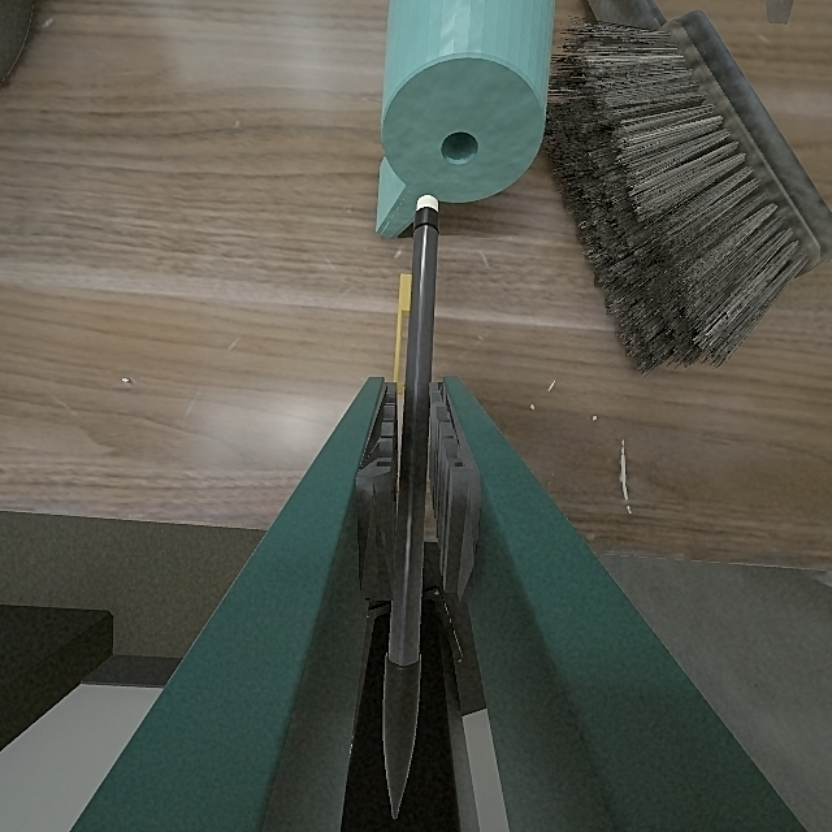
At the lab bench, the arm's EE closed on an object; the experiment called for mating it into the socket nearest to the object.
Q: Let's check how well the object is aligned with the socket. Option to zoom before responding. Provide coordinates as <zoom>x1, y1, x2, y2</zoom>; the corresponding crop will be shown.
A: <zoom>350, 90, 550, 290</zoom>
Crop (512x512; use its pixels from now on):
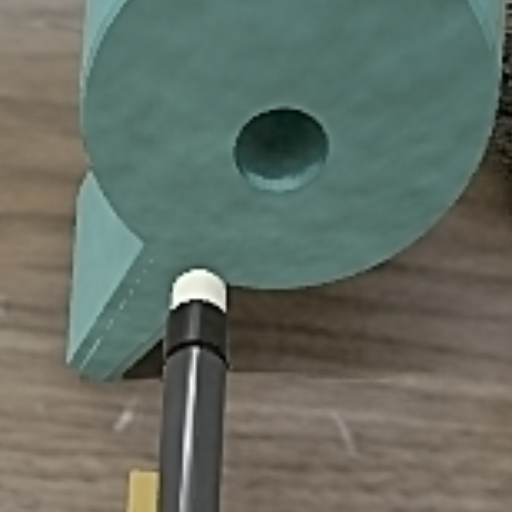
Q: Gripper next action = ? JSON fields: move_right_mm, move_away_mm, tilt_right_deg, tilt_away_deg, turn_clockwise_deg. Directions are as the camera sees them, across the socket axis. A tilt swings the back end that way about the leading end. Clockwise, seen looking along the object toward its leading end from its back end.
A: {"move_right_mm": 8.2, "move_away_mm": 0.3, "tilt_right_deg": -1, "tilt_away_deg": 10, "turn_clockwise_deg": 0}
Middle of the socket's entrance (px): [280, 151]
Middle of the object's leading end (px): [199, 288]
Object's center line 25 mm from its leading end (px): [188, 487]
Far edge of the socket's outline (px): [275, 190]
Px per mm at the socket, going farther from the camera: 7.7
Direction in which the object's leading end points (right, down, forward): [0.05, -0.99, 0.14]
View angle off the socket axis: 50°
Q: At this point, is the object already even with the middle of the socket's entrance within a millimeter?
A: No
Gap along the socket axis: 16 mm
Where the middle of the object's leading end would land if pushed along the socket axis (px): [209, 146]
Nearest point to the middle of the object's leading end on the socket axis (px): [270, 293]
